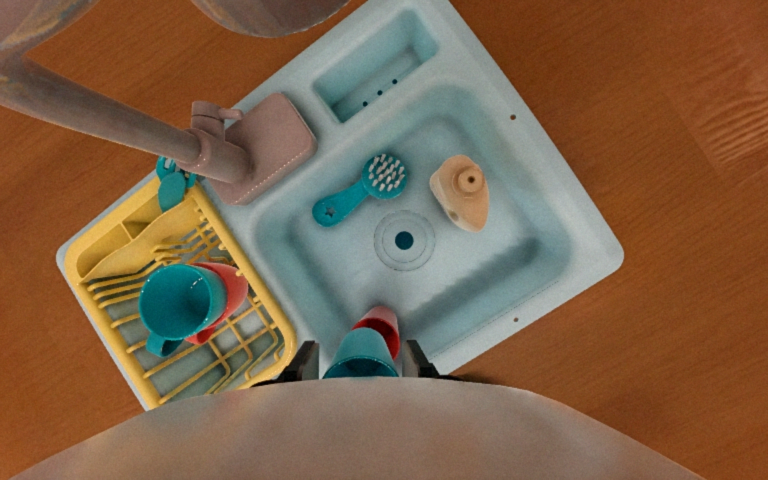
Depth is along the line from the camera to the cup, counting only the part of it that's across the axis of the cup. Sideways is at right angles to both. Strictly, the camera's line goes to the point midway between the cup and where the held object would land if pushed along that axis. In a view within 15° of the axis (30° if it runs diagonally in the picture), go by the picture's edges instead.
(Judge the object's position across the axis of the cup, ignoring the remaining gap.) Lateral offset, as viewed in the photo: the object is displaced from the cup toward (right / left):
Left
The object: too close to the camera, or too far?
Too close
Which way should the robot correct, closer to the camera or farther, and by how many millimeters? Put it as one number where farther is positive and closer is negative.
+9.7 mm
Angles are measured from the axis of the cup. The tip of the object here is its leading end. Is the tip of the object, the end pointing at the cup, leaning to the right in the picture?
No
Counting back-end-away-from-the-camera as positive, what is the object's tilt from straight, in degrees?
-3.2 degrees
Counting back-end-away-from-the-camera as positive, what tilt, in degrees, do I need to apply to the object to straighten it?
3.2 degrees
